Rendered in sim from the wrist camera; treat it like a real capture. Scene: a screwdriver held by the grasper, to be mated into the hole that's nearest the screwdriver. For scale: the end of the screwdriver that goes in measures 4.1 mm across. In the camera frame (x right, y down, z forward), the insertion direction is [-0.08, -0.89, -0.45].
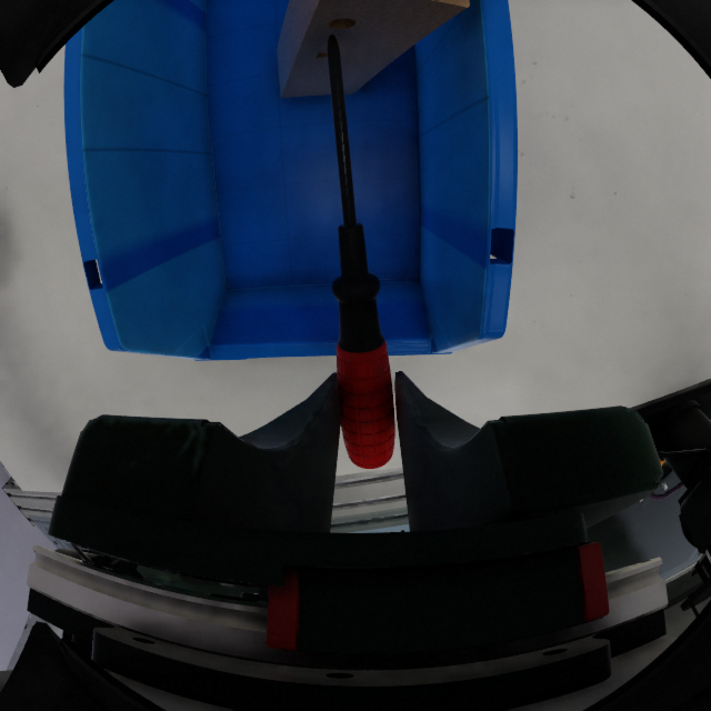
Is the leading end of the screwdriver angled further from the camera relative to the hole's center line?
No
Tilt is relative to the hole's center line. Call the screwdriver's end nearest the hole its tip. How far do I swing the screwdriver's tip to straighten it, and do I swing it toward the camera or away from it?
2°, away from the camera
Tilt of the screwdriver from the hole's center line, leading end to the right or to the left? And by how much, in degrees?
0°
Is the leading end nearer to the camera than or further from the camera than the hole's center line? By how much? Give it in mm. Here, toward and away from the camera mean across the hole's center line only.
3.9 mm further
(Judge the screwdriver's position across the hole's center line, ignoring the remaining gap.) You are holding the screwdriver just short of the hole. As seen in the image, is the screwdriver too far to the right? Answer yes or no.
No
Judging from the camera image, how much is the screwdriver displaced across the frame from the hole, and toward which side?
3.5 mm toward the left
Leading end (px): (331, 35)
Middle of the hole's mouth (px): (342, 23)
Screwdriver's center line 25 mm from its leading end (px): (338, 105)
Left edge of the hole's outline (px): (328, 25)
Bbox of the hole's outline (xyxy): [328, 18, 356, 28]
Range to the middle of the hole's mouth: 12.6 cm
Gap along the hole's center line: 2.1 mm
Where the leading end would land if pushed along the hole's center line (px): (331, 29)
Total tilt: 2°
